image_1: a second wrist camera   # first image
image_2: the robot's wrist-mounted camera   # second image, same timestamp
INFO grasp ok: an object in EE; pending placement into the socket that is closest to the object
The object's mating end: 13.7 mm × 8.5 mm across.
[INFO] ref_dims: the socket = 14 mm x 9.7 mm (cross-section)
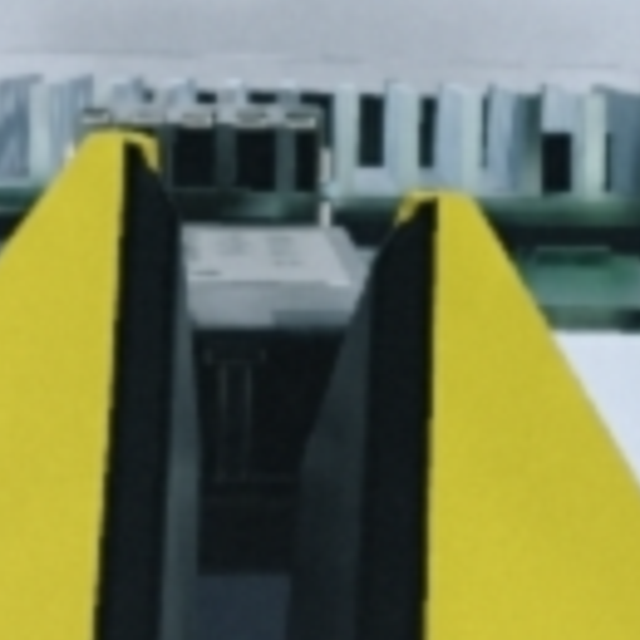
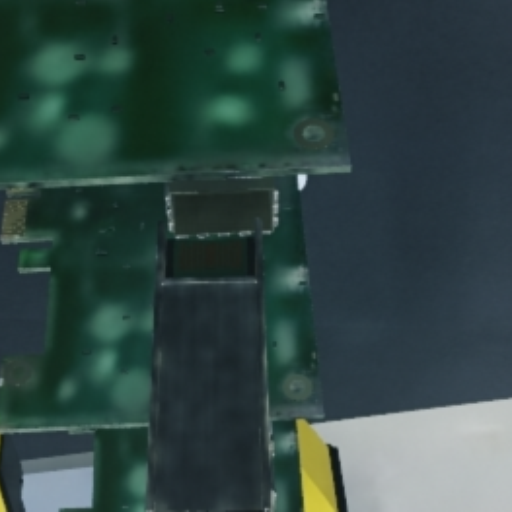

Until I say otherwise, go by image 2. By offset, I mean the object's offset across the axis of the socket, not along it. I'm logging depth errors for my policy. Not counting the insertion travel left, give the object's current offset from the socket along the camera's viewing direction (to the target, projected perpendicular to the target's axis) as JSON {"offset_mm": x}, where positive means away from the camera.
{"offset_mm": -4.5}
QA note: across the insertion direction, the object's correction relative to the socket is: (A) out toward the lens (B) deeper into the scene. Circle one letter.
B
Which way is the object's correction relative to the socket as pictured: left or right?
Right
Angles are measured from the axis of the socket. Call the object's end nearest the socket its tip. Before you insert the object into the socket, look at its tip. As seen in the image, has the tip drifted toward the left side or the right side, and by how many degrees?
The right side, 2 degrees
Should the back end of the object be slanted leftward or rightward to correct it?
It should be slanted rightward.
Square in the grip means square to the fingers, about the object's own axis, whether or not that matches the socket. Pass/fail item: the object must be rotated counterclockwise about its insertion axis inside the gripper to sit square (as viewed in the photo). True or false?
False
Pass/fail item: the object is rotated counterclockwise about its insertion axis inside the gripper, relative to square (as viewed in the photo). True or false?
True
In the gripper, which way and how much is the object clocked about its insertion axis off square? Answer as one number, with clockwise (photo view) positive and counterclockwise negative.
-5°
